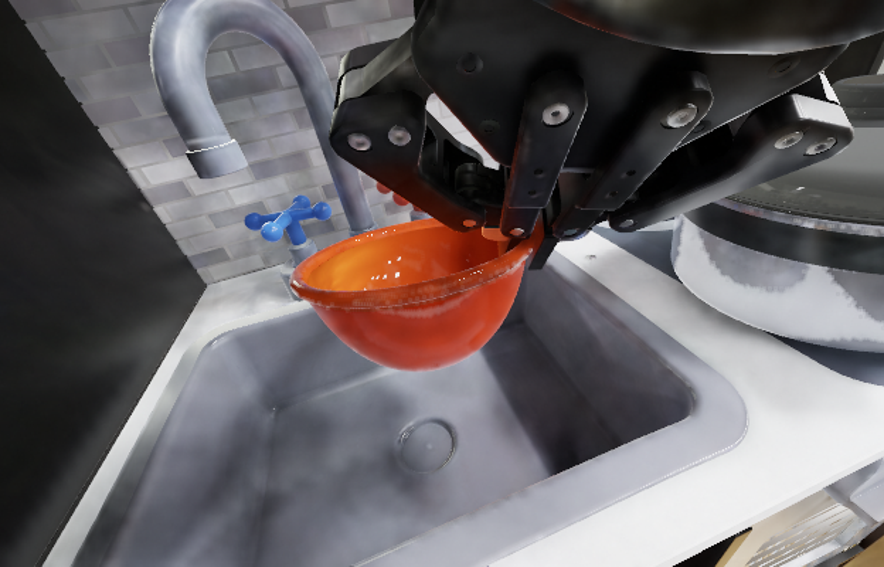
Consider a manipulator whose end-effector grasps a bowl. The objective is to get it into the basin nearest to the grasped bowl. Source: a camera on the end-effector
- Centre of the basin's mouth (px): (394, 363)
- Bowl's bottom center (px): (432, 338)
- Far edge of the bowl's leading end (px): (421, 315)
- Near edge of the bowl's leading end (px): (447, 369)
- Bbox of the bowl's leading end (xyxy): [377, 312, 487, 374]
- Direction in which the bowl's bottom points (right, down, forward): [0.15, 0.91, 0.38]
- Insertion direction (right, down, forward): [0.17, 0.82, 0.55]
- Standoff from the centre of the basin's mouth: 6.4 mm
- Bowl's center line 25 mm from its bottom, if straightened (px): (422, 301)
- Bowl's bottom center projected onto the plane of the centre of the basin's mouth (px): (435, 347)

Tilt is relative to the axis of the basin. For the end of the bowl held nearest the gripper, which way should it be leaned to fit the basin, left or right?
left

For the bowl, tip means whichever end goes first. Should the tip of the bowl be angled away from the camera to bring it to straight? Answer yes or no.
yes

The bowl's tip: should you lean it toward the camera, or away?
away

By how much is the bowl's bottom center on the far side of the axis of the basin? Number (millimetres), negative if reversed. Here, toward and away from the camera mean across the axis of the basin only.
0.8
